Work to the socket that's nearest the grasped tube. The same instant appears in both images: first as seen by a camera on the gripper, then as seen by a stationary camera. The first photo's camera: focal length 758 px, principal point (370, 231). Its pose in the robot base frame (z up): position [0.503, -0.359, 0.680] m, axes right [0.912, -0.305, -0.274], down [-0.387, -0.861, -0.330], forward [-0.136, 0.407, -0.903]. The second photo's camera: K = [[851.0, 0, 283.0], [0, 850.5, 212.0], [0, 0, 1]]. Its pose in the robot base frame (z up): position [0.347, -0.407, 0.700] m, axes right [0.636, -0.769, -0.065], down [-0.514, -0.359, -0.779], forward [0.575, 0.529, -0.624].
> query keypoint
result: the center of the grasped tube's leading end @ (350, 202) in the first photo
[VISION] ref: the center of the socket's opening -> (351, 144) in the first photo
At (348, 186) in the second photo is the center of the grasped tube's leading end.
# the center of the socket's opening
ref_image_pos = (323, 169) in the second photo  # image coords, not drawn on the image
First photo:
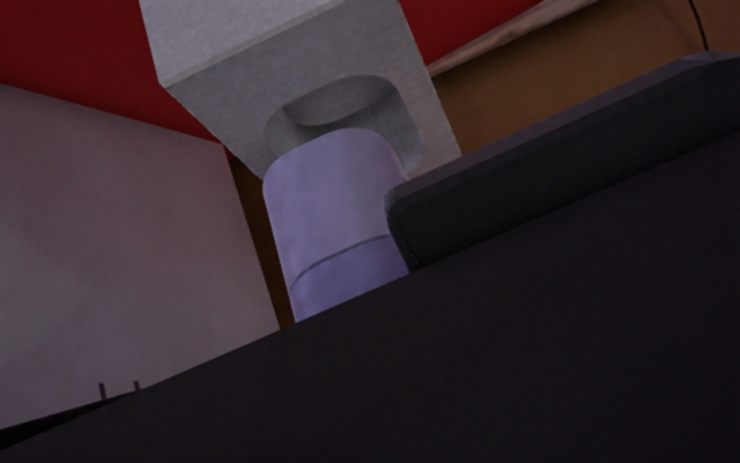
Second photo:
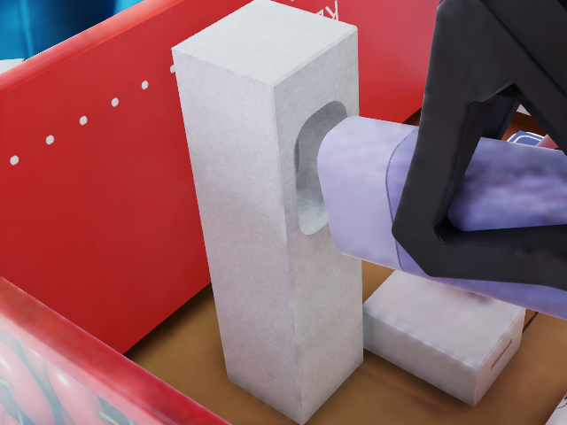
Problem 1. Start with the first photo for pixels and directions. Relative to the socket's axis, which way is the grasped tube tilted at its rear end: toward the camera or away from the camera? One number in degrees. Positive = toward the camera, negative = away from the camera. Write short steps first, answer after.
If it were straight, the grasped tube would be seen about 63° from end-on
It's seen about 53° from end-on
Its rear end leans 63 - 53 = 10° toward the camera, so its leading end points away from the camera
Final answer: +10
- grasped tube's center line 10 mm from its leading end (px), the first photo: (366, 251)
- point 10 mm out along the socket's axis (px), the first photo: (368, 194)
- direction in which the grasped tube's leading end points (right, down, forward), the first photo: [-0.27, -0.78, 0.56]
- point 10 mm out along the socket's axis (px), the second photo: (354, 182)
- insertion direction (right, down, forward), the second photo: [-0.77, -0.36, 0.53]
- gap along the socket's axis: 10.5 mm
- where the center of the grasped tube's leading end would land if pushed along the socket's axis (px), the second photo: (315, 172)
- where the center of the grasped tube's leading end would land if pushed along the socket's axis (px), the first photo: (331, 149)
